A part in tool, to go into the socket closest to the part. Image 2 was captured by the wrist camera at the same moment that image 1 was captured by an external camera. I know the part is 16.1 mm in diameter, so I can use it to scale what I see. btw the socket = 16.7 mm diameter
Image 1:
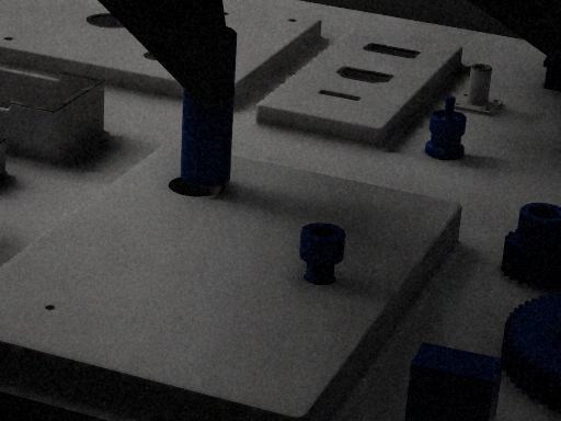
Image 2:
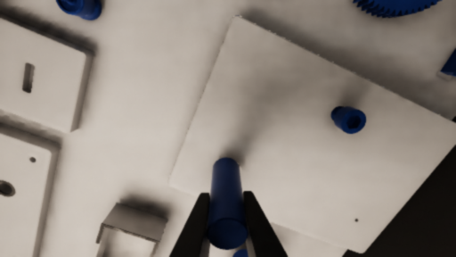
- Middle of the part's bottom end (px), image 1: x=205, y=177
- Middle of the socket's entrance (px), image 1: x=195, y=185
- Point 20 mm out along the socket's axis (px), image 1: x=198, y=127
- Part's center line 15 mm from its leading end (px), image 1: x=207, y=134
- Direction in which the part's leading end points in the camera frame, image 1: [-0.06, 0.91, 0.41]
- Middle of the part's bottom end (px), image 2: x=225, y=169
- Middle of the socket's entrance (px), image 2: x=227, y=171
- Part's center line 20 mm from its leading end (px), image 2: x=226, y=189
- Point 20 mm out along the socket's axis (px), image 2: x=227, y=190
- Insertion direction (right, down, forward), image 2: [-0.01, -0.33, 0.94]
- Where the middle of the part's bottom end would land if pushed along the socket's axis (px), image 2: x=225, y=166
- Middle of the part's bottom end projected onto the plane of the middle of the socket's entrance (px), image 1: x=204, y=185

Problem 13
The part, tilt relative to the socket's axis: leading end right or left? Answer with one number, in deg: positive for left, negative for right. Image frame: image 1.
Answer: -0.6

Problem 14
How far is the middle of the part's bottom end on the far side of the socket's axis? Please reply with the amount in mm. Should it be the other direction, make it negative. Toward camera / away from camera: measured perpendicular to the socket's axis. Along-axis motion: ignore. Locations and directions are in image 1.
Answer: 0.9
